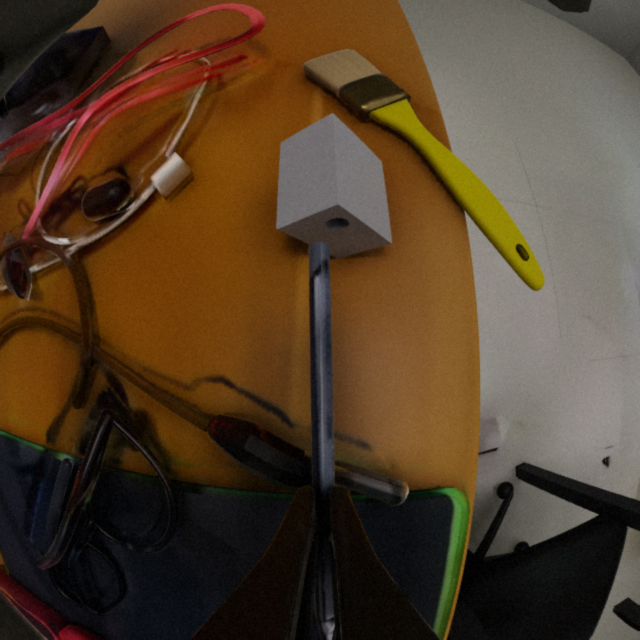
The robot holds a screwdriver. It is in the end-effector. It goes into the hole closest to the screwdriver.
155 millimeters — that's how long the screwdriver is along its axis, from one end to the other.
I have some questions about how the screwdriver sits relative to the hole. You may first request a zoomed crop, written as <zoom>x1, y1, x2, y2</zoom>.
<zoom>250, 200, 370, 320</zoom>
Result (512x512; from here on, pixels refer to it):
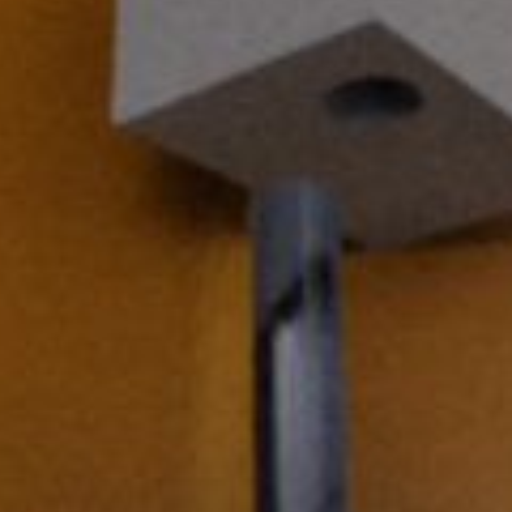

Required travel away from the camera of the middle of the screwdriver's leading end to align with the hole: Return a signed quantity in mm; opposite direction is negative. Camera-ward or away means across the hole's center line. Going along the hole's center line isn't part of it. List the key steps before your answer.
Leading end at [294, 198], hole at [373, 101]
Gap along the axis ≈ 9.8 mm
Pushed straight in, it lands at [292, 92]
Its miss has a component of 11.4 px toward the camera
Scale that way ≈ 5.61 px/mm
Offset = 11.4 / 5.61 = 2.0 mm
=> +2.0
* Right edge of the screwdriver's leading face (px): [338, 197]
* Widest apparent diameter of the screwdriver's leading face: 89 px
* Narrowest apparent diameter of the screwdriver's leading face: 36 px
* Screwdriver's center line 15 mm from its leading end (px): [297, 376]
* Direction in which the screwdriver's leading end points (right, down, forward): [-0.02, -0.98, 0.19]
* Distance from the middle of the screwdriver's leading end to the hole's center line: 7.1 mm
